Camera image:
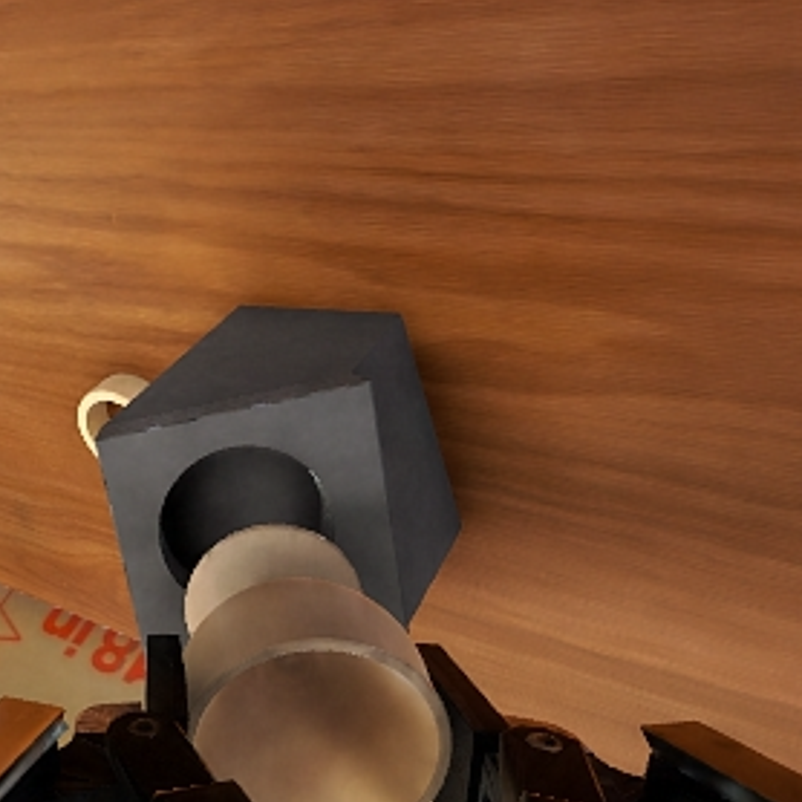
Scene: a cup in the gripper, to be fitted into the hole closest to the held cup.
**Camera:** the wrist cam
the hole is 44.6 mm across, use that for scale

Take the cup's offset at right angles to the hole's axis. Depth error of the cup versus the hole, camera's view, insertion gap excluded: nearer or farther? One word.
farther

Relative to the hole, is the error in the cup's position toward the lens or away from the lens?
Away from the lens

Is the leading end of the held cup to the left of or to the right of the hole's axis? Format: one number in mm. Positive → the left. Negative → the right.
-0.5

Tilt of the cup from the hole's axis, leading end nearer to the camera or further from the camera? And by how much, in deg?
7° nearer

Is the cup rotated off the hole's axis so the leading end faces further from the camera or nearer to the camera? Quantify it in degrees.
7° nearer

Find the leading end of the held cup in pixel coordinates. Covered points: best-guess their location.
(271, 601)

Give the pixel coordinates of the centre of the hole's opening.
(246, 531)

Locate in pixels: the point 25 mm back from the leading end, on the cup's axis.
(286, 656)

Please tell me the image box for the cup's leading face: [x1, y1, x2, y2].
[185, 522, 358, 674]

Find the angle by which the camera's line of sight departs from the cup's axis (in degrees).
28

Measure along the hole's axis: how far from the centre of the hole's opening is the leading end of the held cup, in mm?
Hard to tell from this far: probably 0 to 21 mm. A closer look would help.

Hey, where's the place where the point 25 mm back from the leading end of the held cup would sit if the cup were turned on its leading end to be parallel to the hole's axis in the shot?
(285, 643)

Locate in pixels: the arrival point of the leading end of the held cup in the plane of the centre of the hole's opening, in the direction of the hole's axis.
(264, 580)
